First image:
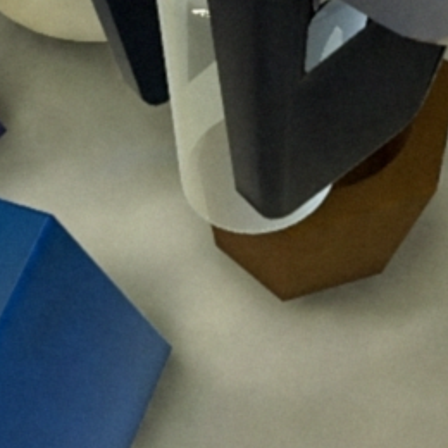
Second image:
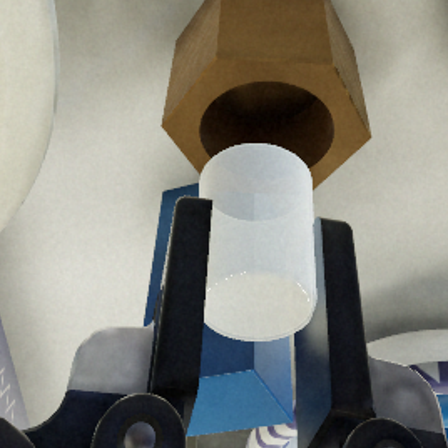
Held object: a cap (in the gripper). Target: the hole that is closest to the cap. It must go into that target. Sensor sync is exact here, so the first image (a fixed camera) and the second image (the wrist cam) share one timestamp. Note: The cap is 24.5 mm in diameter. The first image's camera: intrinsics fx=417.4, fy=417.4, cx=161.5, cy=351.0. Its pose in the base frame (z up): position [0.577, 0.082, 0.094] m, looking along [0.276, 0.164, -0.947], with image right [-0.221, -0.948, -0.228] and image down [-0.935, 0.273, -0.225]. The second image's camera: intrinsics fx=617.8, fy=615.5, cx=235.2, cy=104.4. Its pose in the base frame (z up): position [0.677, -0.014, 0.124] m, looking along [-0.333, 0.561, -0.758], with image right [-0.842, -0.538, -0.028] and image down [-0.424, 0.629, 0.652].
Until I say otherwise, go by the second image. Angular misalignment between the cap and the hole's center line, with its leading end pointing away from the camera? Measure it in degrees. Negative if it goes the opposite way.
3.6

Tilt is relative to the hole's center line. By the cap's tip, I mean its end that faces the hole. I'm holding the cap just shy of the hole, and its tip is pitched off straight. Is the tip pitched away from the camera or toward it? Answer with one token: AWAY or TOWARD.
AWAY

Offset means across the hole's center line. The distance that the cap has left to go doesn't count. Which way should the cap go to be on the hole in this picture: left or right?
right

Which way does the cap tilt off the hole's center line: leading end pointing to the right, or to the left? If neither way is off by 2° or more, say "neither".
neither

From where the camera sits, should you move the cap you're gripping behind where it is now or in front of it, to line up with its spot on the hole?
In front

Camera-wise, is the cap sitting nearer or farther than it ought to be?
farther
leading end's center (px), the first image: (255, 167)
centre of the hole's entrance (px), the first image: (323, 115)
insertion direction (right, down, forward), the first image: [0.23, 0.23, 0.95]
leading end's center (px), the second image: (255, 185)
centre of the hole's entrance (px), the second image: (266, 133)
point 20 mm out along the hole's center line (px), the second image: (267, 209)
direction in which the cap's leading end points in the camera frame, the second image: [0.02, -0.60, 0.80]
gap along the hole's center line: 1.4 mm
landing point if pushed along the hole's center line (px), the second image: (255, 180)
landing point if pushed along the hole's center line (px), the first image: (255, 172)
